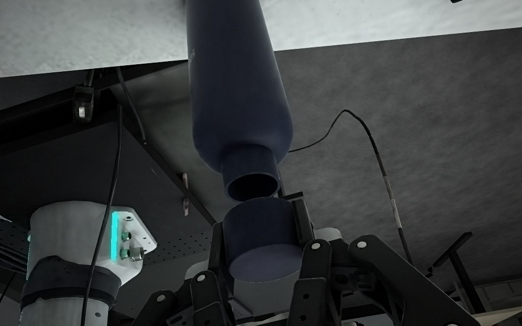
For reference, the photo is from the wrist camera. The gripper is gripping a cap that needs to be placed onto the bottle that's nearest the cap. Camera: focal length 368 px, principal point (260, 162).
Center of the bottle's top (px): (252, 188)
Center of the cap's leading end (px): (260, 218)
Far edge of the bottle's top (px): (255, 202)
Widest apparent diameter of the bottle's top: 57 px
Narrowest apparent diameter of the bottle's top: 30 px
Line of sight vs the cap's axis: 58°
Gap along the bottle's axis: 29.7 mm
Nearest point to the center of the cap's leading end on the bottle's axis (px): (259, 230)
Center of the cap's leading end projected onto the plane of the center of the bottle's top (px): (252, 175)
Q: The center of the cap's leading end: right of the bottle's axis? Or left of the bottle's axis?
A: Right
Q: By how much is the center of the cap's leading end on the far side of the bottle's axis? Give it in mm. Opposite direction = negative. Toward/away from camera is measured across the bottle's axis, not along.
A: -14.5
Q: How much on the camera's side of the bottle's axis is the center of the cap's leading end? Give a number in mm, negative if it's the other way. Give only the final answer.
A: +14.5
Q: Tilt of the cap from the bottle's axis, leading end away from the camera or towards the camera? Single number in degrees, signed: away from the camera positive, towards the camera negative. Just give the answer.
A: +5
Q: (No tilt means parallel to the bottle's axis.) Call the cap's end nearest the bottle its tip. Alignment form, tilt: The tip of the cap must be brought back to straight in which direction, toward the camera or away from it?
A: The tip must be brought back 5° toward the camera.
